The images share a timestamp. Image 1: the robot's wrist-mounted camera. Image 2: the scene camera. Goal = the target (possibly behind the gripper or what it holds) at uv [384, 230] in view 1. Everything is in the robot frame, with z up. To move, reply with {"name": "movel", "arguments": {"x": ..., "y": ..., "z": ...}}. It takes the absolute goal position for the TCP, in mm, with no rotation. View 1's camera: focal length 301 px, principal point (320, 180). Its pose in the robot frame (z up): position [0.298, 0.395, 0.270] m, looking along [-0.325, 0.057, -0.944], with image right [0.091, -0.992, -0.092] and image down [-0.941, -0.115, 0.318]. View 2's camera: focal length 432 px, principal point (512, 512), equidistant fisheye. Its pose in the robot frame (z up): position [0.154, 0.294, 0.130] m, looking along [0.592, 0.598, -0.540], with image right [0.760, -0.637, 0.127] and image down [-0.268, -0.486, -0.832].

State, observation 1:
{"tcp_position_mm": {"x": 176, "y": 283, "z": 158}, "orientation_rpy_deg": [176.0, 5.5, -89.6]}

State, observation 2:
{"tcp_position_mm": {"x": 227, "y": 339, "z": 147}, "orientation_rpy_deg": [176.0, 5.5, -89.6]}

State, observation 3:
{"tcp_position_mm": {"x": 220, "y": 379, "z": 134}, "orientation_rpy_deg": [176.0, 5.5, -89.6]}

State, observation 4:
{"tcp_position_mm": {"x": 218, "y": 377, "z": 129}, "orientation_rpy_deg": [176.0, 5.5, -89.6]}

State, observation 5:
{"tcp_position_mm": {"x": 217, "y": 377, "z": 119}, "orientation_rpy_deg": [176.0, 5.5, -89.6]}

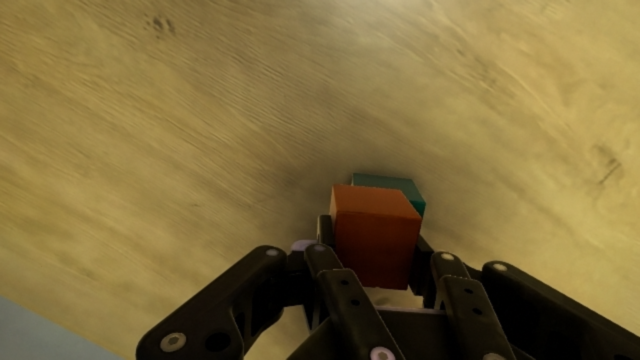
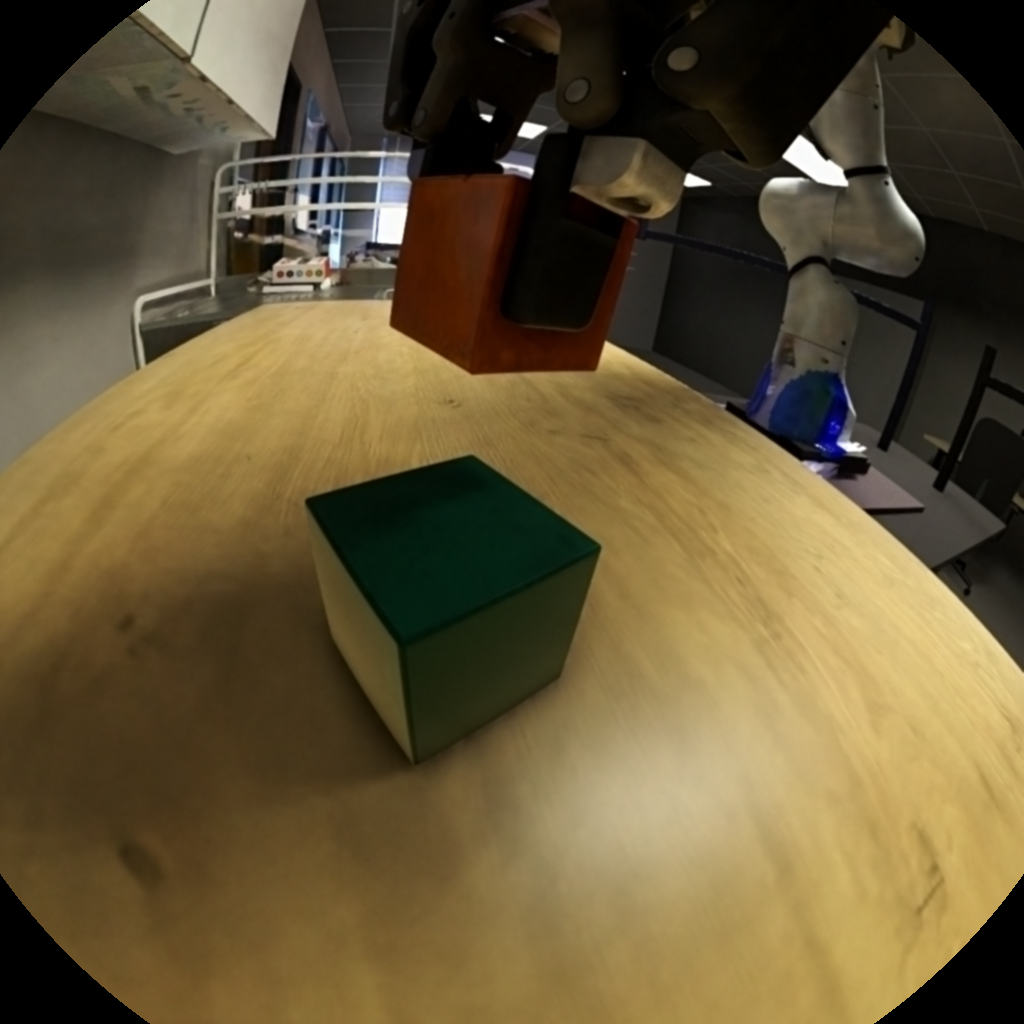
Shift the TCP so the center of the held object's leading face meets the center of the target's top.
{"name": "movel", "arguments": {"x": 194, "y": 357, "z": 87}}
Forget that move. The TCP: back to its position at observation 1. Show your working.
Now at {"x": 217, "y": 377, "z": 119}
Move by {"x": -41, "y": -94, "z": 39}
x: 217 - 41 = 176
y: 377 - 94 = 283
z: 119 + 39 = 158
Answer: {"name": "movel", "arguments": {"x": 176, "y": 283, "z": 158}}
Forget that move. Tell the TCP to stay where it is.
{"name": "movel", "arguments": {"x": 217, "y": 377, "z": 119}}
